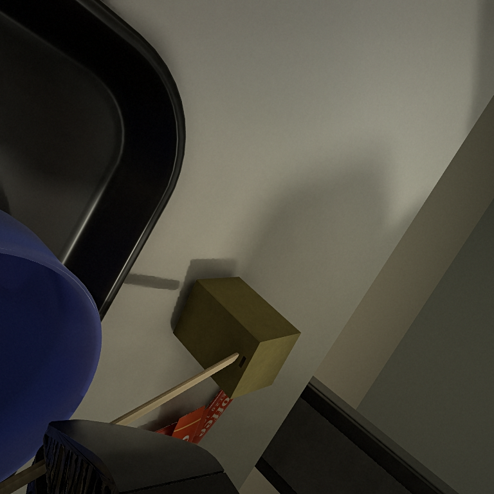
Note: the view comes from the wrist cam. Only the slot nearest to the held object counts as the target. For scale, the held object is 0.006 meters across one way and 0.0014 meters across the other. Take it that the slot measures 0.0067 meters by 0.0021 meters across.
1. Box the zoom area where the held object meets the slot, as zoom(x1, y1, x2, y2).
zoom(170, 300, 270, 400)
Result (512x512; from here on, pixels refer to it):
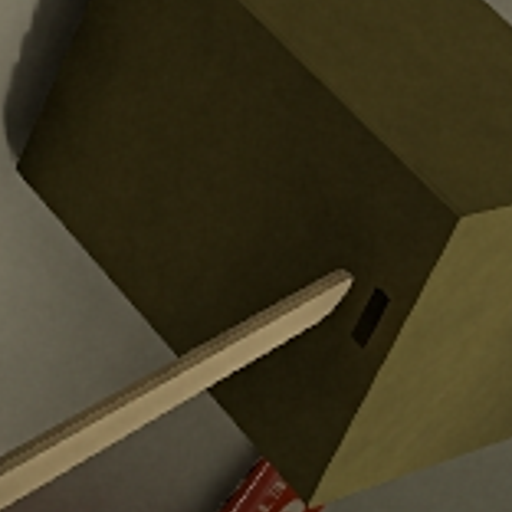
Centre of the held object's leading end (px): (340, 288)
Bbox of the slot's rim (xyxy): [350, 284, 390, 350]
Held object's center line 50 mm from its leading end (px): (75, 440)
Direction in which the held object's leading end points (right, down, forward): [0.40, -0.02, 0.92]
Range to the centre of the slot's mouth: 24.1 cm
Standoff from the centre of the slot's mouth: 2 mm
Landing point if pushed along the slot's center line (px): (354, 285)
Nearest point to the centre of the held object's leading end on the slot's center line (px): (355, 321)
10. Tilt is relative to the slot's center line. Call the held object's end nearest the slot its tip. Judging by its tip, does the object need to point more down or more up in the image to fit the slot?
down
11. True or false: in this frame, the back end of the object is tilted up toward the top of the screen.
False
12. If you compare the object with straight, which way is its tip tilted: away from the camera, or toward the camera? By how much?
Away from the camera, 16 degrees
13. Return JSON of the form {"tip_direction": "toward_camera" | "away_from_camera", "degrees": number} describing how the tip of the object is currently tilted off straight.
{"tip_direction": "away_from_camera", "degrees": 16}
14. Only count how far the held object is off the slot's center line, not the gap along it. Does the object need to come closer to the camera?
Yes.
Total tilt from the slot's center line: 17 deg
